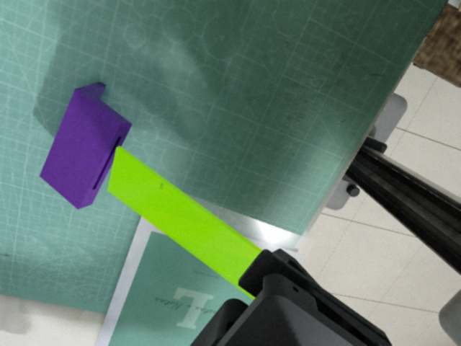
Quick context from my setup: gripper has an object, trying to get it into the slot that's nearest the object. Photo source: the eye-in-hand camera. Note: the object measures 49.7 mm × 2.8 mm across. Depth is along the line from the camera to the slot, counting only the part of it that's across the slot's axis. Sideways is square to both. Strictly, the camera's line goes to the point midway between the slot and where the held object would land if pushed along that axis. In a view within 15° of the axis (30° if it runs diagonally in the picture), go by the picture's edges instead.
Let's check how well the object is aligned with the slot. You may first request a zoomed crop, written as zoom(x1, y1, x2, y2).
zoom(40, 60, 260, 280)
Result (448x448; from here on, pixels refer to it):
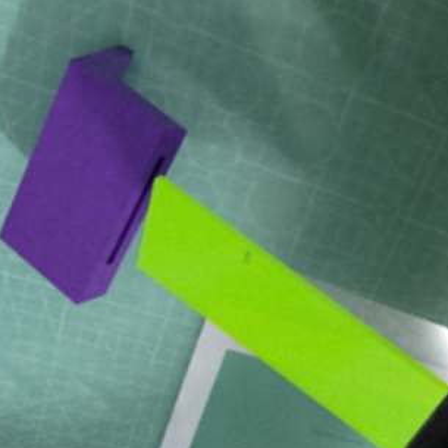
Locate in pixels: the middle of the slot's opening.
(134, 212)
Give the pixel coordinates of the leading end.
(147, 223)
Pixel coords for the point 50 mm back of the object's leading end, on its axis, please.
(255, 303)
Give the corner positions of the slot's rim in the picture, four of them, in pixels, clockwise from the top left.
(159, 156), (165, 156), (112, 263), (105, 265)
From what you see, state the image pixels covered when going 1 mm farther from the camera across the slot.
1.4
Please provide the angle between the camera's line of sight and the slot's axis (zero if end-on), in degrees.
61°
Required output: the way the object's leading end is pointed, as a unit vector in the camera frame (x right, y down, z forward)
[-0.81, -0.58, 0.06]
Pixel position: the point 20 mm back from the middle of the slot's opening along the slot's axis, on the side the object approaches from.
(174, 244)
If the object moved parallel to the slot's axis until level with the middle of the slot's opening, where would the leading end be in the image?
(134, 213)
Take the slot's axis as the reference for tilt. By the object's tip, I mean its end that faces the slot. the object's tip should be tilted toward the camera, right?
no
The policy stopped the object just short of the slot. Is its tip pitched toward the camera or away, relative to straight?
Its tip is pitched toward the camera.
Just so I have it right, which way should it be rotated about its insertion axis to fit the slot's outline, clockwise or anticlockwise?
Clockwise
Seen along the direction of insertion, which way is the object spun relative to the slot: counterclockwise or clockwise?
It's spun counterclockwise.
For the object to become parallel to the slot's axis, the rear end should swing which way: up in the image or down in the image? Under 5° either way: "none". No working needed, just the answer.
none
